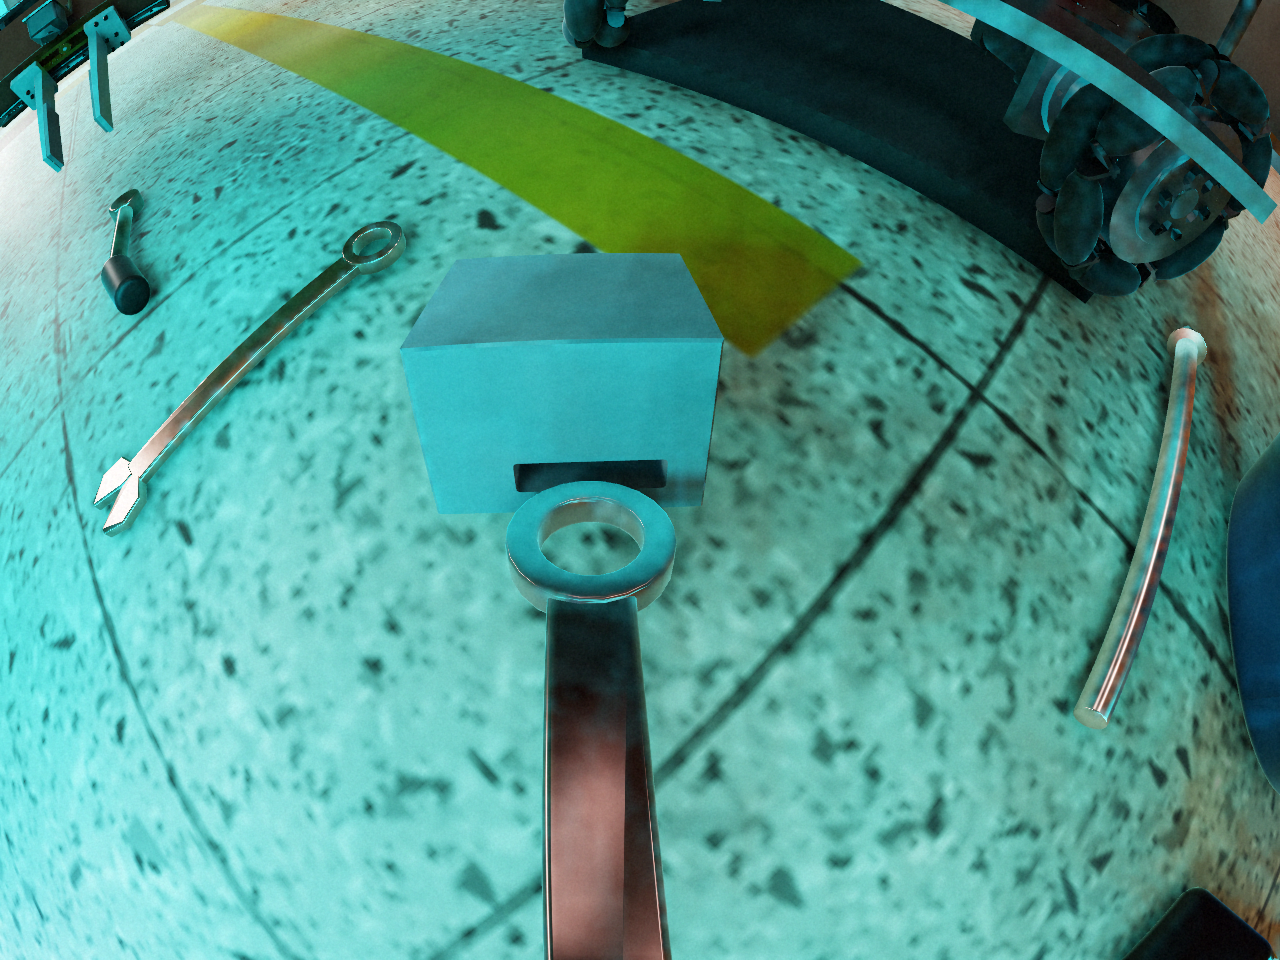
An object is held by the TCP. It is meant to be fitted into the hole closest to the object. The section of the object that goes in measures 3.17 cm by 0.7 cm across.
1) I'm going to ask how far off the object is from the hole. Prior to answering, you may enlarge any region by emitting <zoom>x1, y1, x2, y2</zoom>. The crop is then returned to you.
<zoom>290, 280, 970, 960</zoom>
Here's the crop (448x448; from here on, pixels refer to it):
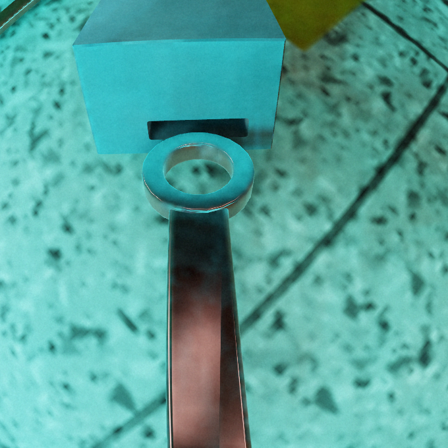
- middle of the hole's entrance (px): [198, 129]
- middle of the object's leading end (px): [197, 139]
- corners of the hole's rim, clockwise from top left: [146, 121], [249, 118], [247, 136], [149, 139]
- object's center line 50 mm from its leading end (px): [200, 282]
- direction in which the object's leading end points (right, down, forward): [-0.08, -0.63, 0.77]
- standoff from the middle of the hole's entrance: 2.9 mm
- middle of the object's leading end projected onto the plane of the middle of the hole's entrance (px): [197, 133]
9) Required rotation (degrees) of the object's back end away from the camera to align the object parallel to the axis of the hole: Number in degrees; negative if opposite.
0
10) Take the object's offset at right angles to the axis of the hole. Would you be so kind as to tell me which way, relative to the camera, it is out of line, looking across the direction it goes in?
Away from the camera
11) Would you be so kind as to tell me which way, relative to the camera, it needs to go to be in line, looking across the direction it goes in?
Toward the camera
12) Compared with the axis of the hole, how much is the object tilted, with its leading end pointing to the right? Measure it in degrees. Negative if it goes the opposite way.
1
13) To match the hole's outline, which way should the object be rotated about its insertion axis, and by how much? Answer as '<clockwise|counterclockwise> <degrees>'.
counterclockwise 2
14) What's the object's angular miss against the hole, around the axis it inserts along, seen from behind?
2 degrees clockwise
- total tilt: 1 deg
